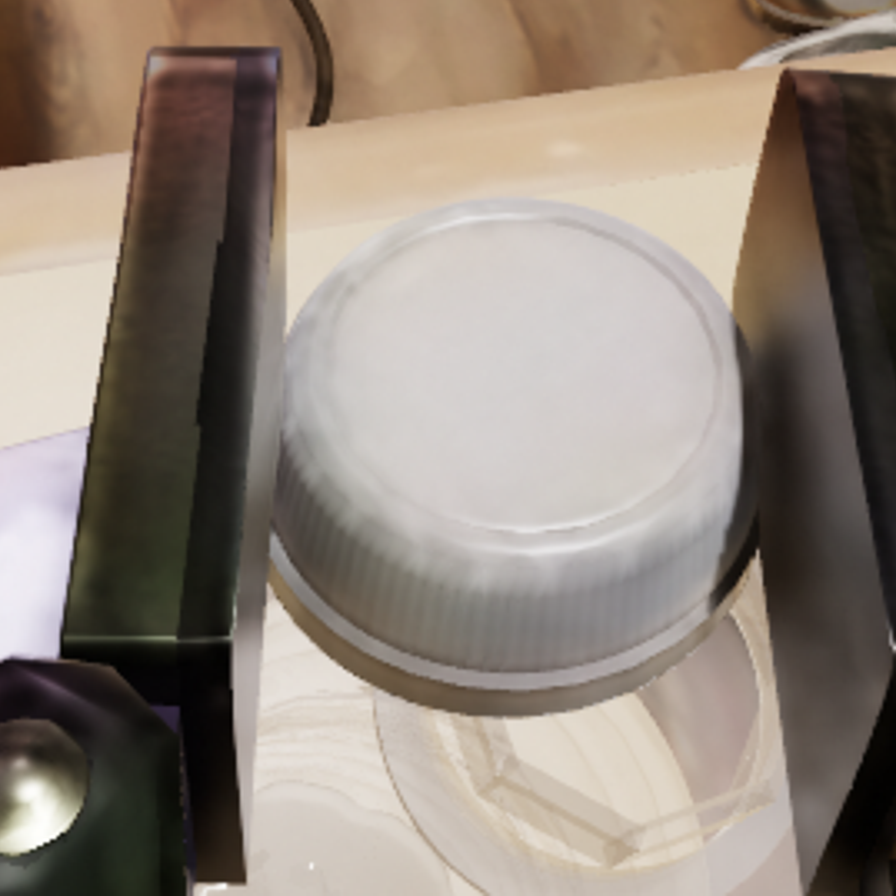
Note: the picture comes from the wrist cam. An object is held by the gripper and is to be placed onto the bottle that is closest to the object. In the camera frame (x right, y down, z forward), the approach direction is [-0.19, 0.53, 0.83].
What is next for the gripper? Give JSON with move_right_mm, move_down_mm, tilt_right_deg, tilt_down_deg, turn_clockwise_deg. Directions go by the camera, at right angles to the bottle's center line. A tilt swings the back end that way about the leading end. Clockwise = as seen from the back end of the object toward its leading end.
{"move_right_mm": 12.1, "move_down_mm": 4.3, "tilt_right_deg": 8, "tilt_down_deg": 14, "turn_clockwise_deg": 0}

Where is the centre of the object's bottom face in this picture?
(506, 483)

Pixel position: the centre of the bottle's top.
(638, 642)

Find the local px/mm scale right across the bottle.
15.0

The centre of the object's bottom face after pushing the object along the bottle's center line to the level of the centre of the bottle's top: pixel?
(454, 564)
